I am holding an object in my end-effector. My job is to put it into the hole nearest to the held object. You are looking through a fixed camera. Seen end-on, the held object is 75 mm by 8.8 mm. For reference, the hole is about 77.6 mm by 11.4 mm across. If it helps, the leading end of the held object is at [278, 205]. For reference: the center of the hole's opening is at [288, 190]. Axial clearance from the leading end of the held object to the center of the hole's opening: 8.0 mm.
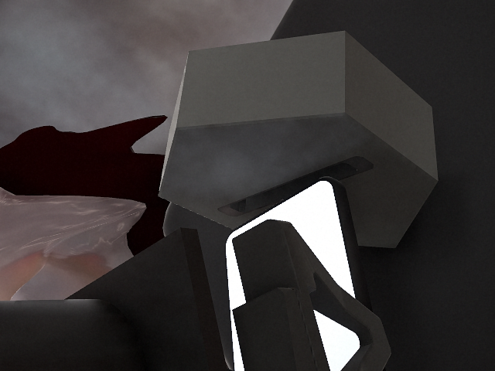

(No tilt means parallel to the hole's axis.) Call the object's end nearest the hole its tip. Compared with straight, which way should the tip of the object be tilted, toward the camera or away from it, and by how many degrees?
Toward the camera, 6°
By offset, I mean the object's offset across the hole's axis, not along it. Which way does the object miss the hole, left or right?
left
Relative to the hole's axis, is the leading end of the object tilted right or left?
left
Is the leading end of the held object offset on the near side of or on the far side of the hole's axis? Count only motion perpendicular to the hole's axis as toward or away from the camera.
far side
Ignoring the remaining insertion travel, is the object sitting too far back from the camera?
Yes.
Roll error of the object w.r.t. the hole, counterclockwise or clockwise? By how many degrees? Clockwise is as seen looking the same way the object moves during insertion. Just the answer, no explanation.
0°
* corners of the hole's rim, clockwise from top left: [227, 206], [345, 161], [360, 171], [242, 213]
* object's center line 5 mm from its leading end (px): [279, 214]
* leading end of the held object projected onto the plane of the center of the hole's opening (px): [279, 191]
